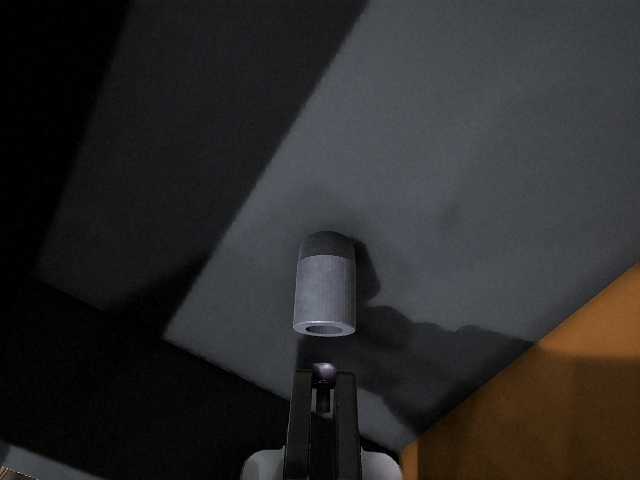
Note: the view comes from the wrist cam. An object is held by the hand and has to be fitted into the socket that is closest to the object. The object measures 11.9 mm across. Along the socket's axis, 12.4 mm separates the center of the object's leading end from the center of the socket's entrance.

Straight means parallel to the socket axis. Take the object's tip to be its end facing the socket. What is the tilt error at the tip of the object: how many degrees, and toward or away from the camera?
2.8° away from the camera

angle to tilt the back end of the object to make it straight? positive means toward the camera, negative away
-2.8°

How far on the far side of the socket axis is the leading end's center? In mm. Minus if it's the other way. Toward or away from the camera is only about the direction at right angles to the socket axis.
2.4

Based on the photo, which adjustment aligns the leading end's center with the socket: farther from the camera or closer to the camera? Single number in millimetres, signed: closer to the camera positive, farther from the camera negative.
2.4
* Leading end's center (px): (323, 365)
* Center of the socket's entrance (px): (324, 330)
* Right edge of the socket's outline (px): (343, 330)
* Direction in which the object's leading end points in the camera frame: [0.02, -0.88, 0.48]
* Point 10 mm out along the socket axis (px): (323, 357)
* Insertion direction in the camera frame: [0.04, -0.90, 0.43]
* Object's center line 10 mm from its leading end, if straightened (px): (322, 393)
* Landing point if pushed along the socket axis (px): (324, 331)
